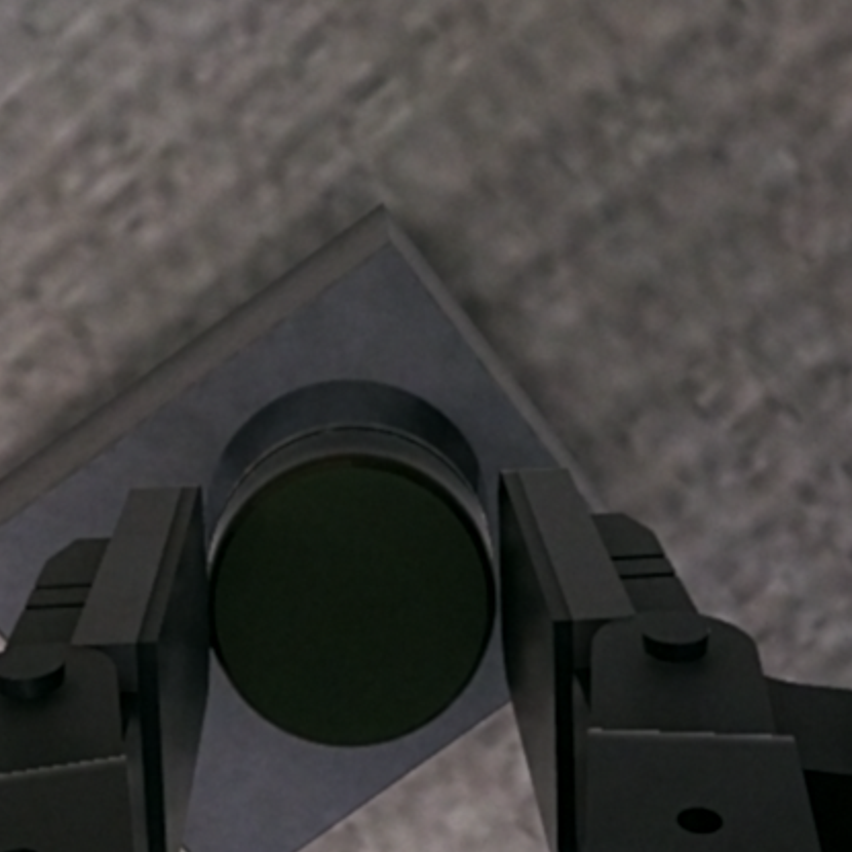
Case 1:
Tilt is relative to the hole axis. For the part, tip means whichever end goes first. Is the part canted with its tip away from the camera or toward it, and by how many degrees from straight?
Tip away from the camera, 11°

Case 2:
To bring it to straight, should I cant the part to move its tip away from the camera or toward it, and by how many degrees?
Tip toward the camera, 11°

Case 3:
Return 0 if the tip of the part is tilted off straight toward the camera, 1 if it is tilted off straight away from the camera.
1

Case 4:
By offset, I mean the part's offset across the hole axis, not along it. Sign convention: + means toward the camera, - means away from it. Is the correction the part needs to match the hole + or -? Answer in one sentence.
The correction is -.

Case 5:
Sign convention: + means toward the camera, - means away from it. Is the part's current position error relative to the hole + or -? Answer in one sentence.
The error is +.
